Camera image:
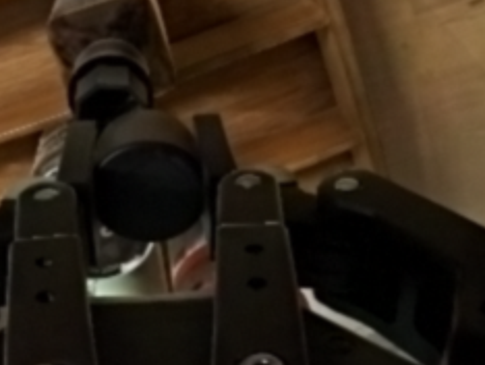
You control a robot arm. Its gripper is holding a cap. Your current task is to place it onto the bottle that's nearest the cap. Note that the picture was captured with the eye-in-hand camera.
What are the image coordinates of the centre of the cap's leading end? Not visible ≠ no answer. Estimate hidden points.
(146, 156)
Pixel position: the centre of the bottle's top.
(110, 118)
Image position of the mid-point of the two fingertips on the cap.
(147, 152)
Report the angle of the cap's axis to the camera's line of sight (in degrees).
26
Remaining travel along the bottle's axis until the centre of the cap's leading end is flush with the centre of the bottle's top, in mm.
17.2 mm
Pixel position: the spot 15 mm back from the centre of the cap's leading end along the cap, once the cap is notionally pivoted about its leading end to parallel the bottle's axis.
(149, 184)
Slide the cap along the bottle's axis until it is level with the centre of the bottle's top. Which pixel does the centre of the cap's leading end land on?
(143, 128)
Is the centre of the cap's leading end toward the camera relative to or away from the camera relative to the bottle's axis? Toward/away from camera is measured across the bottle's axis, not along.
away
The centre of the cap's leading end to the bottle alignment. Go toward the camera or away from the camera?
toward
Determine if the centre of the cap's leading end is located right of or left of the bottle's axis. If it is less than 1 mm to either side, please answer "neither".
right
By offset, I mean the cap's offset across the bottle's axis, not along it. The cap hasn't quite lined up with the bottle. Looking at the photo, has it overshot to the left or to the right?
It has overshot to the right.
